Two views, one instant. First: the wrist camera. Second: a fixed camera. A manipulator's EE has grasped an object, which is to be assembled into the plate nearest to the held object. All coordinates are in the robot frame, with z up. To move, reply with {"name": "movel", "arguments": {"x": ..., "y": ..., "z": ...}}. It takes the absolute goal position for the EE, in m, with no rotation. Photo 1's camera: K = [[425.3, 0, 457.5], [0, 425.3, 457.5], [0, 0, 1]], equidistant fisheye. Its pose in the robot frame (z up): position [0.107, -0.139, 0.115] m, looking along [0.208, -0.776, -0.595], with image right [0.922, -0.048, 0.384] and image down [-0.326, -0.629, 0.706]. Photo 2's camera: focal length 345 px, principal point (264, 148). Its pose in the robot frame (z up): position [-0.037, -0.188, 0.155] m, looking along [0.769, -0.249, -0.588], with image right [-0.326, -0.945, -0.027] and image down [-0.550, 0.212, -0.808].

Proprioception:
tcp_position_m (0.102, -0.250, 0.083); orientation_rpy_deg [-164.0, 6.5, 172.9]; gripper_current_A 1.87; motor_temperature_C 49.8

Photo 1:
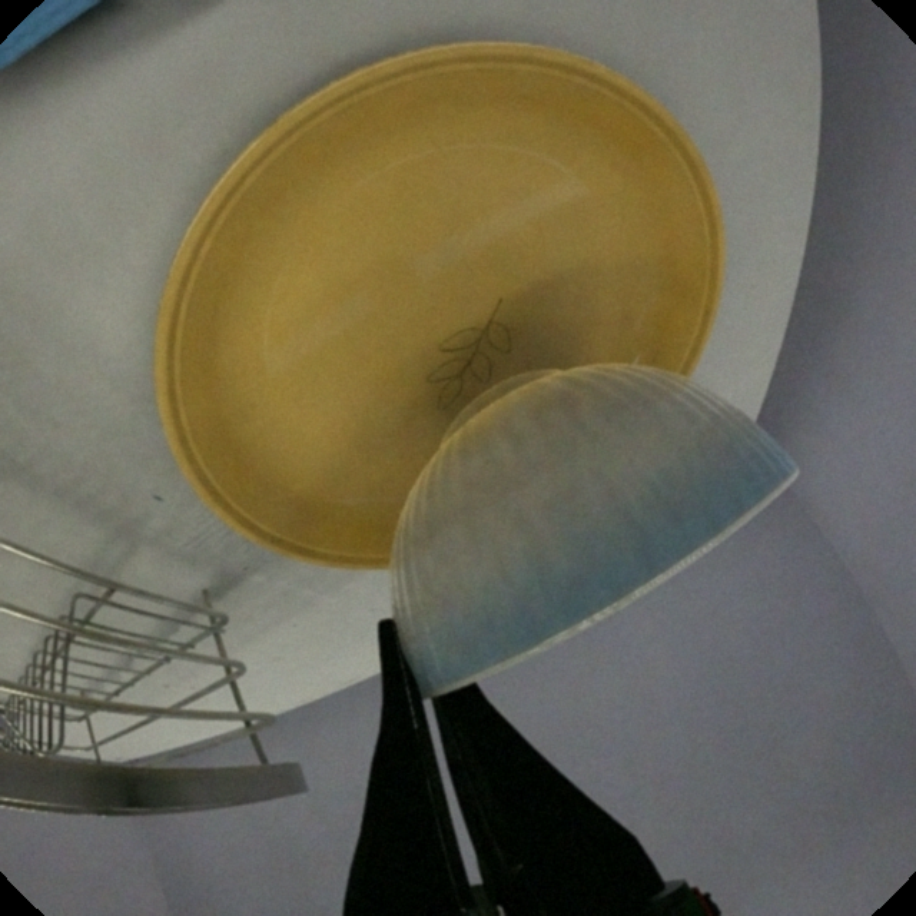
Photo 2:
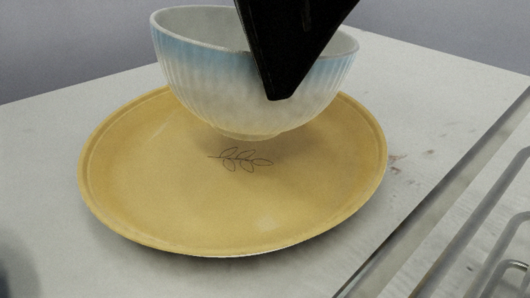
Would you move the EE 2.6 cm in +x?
{"name": "movel", "arguments": {"x": 0.128, "y": -0.250, "z": 0.083}}
